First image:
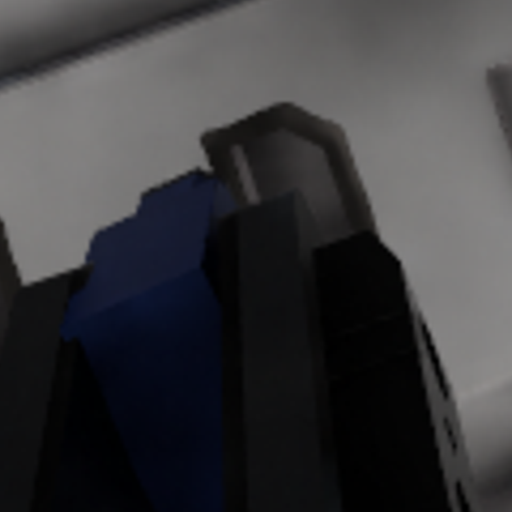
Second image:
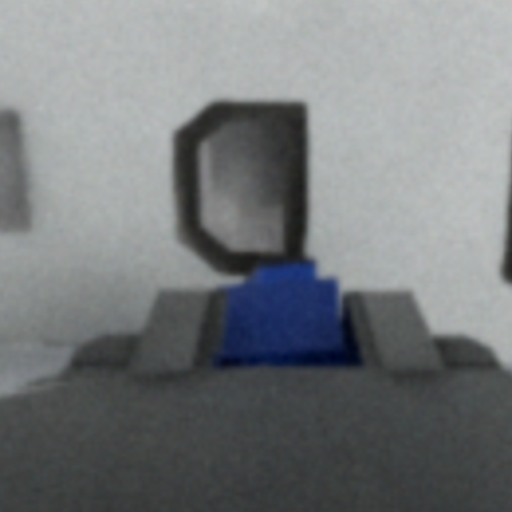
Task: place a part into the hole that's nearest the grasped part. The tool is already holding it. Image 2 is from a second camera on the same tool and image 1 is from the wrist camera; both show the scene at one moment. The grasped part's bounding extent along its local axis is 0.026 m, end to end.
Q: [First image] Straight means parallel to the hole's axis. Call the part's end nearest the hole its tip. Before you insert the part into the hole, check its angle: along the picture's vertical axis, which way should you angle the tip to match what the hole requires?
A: Down
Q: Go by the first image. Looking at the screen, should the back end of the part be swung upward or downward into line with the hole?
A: upward
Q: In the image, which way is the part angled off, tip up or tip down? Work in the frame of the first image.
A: Tip up
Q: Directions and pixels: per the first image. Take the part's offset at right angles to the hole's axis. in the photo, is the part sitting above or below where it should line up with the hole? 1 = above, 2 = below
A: 1
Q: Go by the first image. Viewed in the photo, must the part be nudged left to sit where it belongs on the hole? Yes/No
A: No
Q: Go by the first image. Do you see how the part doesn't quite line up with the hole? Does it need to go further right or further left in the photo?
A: It needs to go further right.
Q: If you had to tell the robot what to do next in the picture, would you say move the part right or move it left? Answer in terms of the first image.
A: I'd say move it right.
